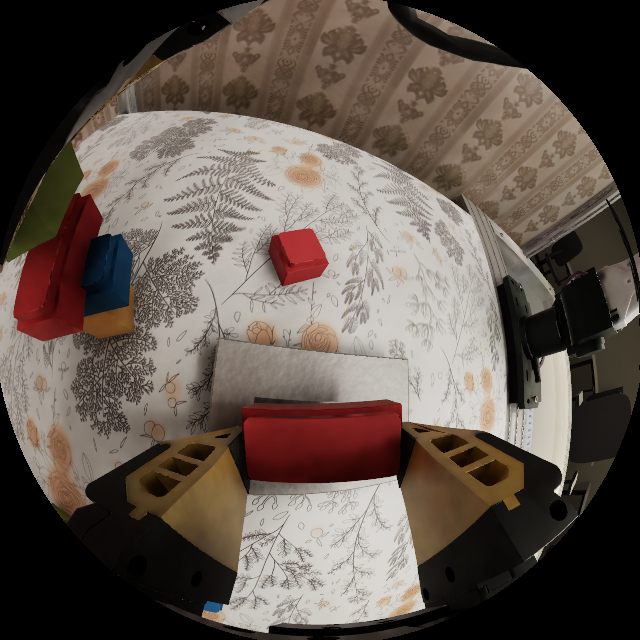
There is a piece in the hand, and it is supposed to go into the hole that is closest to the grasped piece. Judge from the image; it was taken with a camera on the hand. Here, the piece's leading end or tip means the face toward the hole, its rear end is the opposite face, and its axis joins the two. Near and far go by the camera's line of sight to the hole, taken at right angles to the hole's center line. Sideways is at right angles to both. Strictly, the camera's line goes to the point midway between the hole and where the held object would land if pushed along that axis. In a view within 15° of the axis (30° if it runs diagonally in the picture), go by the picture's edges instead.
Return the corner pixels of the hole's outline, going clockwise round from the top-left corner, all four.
(254, 396), (368, 402), (366, 455), (251, 458)

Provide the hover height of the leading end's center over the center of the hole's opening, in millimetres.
16

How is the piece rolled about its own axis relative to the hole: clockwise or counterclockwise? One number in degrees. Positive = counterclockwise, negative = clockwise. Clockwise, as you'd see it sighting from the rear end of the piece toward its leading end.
5

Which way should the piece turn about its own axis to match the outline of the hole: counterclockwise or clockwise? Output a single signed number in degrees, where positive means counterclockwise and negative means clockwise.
-5

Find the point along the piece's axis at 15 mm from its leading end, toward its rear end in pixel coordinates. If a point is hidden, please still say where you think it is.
(322, 445)

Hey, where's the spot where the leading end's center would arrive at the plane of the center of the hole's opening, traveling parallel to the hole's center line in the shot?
(312, 430)

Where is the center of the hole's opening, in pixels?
(314, 431)

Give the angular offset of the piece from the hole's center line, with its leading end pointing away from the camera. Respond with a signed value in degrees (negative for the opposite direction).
14

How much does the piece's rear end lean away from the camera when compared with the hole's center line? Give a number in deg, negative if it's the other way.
-14

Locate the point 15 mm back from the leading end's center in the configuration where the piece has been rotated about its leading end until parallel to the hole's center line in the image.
(334, 441)

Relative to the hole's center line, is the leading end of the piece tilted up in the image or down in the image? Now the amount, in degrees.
13° up

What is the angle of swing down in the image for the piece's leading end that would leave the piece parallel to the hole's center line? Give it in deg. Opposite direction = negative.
13
